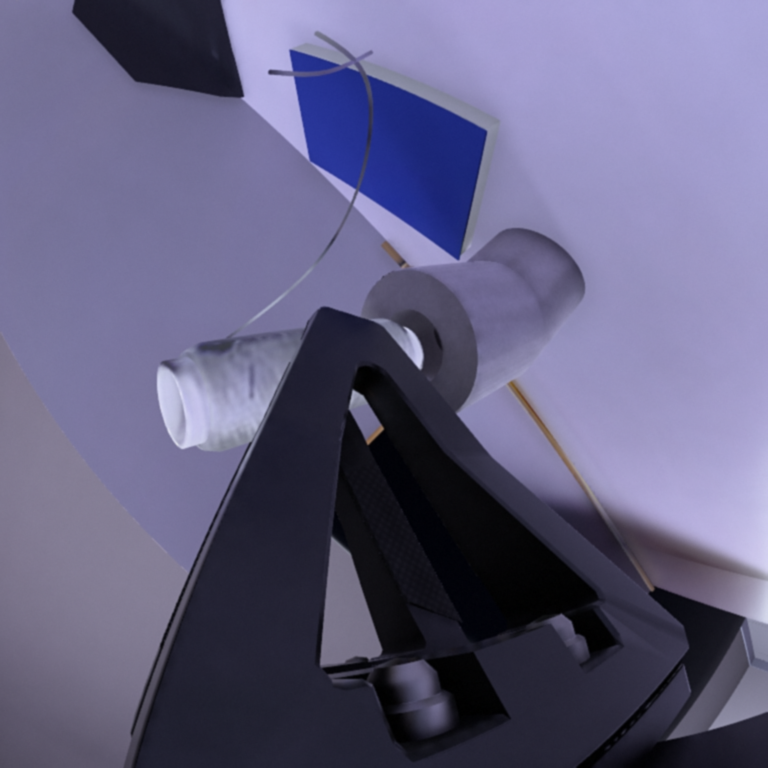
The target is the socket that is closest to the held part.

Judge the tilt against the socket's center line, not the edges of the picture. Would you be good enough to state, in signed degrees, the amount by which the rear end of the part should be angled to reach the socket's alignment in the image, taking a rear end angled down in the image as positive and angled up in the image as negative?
+4°
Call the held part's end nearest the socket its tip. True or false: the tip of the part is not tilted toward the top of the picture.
True
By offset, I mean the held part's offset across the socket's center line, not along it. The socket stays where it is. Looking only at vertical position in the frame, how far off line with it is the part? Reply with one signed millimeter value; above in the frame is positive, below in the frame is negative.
-0.7 mm
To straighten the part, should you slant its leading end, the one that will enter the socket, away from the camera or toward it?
toward
